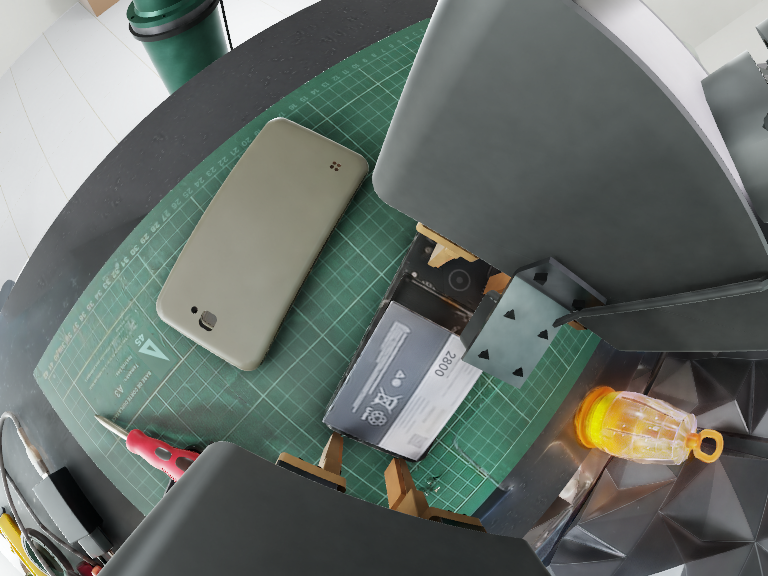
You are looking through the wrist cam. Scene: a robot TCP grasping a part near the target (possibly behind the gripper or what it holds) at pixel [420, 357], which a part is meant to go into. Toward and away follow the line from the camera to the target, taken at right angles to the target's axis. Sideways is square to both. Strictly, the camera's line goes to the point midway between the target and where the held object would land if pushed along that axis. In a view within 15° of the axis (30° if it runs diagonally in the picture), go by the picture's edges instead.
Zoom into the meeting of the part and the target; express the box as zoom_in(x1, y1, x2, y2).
zoom_in(260, 210, 600, 550)
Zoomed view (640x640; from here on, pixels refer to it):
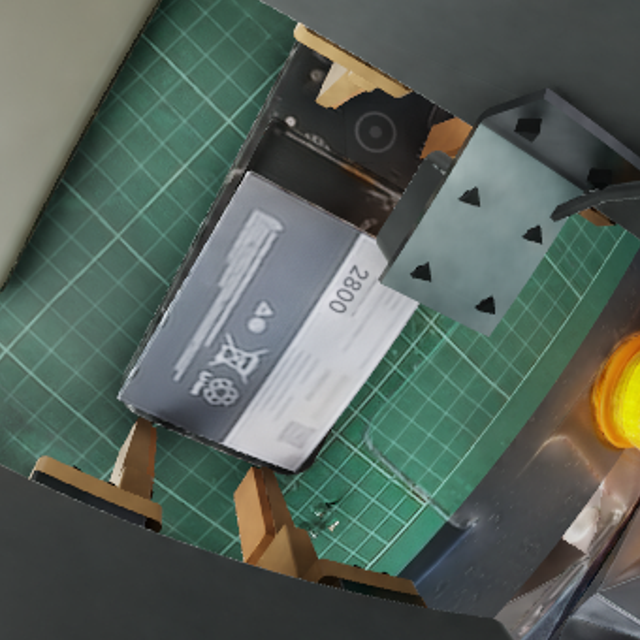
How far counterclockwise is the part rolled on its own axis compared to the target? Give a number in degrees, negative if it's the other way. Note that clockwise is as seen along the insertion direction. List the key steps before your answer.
Across its leading end, its midline runs from (178, 290) to (362, 377)
Matched to the target, that would run from (178, 290) to (362, 377)
So it's rolled about 0°
Final answer: 0
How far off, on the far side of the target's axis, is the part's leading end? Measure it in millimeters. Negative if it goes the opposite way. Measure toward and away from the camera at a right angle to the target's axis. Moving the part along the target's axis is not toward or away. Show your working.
Leading end at (274, 337), target at (301, 277)
Gap along the axis ≈ 18.1 mm
Pushed straight in, it lands at (258, 326)
Its miss has a component of 15.8 px closer to the camera
Scale that way ≈ 3.12 px/mm
Offset = 15.8 / 3.12 = 5.1 mm
Final answer: -5.1
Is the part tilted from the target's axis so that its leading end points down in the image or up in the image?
up
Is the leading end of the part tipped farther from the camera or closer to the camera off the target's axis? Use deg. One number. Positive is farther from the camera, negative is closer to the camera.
1
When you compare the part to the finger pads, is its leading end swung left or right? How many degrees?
Can't tell exactly from this view: probably between 6 degrees left and 28 degrees right. A closer look or another angle would help.
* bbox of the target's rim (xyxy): [150, 114, 434, 429]
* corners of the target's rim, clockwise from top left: (272, 114), (434, 206), (326, 429), (150, 351)
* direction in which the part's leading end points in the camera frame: [0.00, -0.18, 0.98]
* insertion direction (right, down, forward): [-0.19, 0.11, 0.98]
